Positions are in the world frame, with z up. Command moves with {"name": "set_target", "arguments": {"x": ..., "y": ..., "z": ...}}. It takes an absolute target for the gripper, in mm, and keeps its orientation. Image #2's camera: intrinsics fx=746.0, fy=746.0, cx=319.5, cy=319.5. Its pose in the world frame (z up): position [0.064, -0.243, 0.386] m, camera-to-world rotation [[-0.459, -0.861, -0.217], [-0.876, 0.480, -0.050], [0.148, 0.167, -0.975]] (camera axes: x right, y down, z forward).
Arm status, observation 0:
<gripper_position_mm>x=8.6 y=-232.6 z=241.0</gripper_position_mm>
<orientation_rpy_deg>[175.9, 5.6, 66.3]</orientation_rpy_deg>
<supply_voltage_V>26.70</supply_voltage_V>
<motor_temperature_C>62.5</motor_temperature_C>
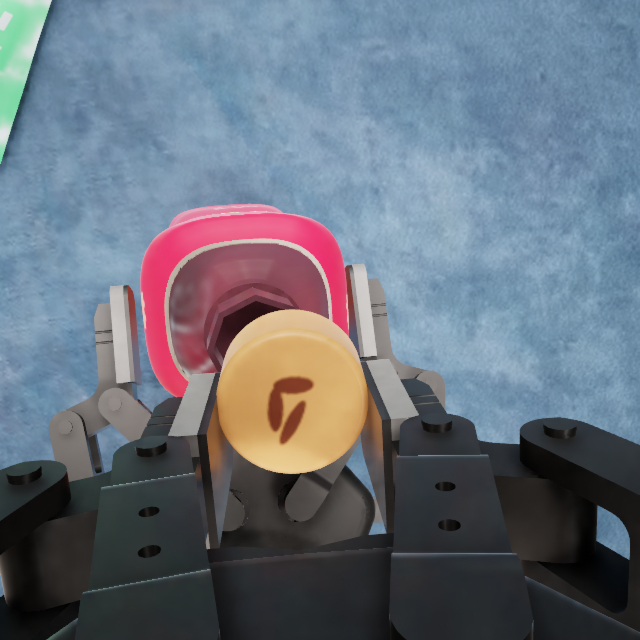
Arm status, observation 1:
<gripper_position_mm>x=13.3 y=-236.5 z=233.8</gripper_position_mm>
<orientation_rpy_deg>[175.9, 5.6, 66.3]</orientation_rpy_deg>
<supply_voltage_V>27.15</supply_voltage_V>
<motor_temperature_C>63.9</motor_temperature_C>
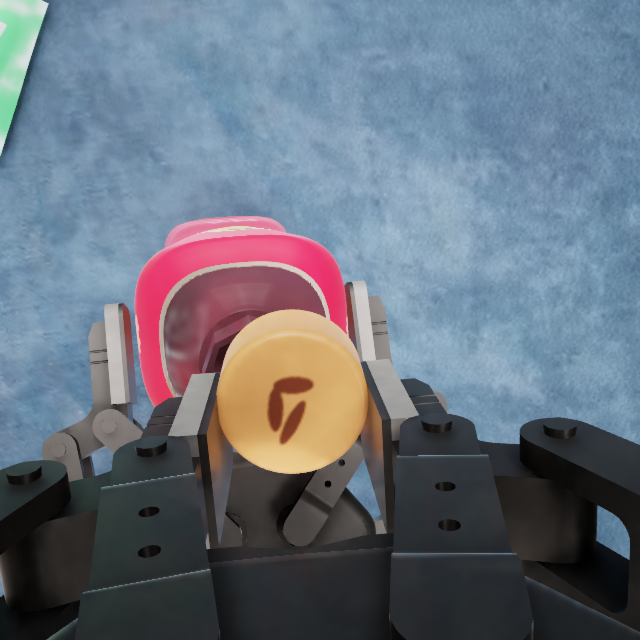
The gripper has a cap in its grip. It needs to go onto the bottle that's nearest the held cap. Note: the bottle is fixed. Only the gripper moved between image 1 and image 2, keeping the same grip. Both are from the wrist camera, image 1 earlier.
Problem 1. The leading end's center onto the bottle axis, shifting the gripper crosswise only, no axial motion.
{"name": "set_target", "arguments": {"x": 14.1, "y": -229.0, "z": 233.8}}

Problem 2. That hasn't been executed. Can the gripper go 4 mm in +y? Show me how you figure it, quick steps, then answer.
Now at x=13.3 y=-236.5 z=233.8
Move by x=0.0 y=4.0 z=0.0
x: 13.3 + 0.0 = 13.3
y: -236.5 + 4.0 = -232.5
z: 233.8 + 0.0 = 233.8
Answer: {"name": "set_target", "arguments": {"x": 13.3, "y": -232.5, "z": 233.8}}

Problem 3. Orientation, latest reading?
[175.9, 5.6, 66.3]

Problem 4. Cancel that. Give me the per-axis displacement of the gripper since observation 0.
x=4.7 y=-3.9 z=-7.2
